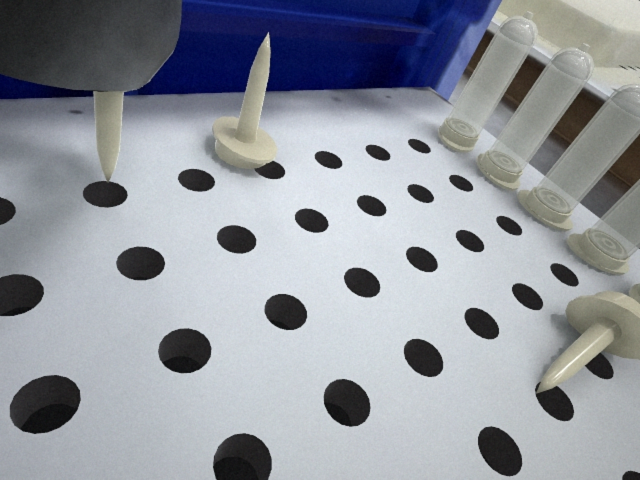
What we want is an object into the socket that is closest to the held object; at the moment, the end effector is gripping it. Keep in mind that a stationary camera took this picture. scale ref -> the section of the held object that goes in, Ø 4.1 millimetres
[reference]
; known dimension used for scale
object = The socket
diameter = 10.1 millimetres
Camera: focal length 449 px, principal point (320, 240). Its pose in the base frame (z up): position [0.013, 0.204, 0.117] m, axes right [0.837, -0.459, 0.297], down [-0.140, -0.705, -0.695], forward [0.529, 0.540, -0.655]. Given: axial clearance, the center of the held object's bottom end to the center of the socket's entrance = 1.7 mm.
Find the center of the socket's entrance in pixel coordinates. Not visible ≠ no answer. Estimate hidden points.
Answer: (105, 193)
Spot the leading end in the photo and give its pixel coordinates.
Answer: (108, 183)
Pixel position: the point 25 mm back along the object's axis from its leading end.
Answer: (108, 94)
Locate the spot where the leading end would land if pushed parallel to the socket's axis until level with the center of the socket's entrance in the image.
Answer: (108, 188)
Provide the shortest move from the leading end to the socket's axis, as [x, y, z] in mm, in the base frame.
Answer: [-0.9, -2.0, 0.0]
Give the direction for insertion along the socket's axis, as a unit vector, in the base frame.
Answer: [0.00, 0.00, -1.00]
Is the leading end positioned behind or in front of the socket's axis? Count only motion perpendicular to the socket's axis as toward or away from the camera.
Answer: Behind
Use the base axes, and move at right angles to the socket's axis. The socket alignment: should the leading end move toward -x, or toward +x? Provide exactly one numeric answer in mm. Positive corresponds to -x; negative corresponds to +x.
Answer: 0.9
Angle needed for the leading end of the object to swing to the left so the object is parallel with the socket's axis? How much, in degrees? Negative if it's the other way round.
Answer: -1
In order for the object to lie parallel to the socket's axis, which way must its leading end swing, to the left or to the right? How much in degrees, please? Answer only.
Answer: Right, 1 degree
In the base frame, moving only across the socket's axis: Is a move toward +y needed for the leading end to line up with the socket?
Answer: No
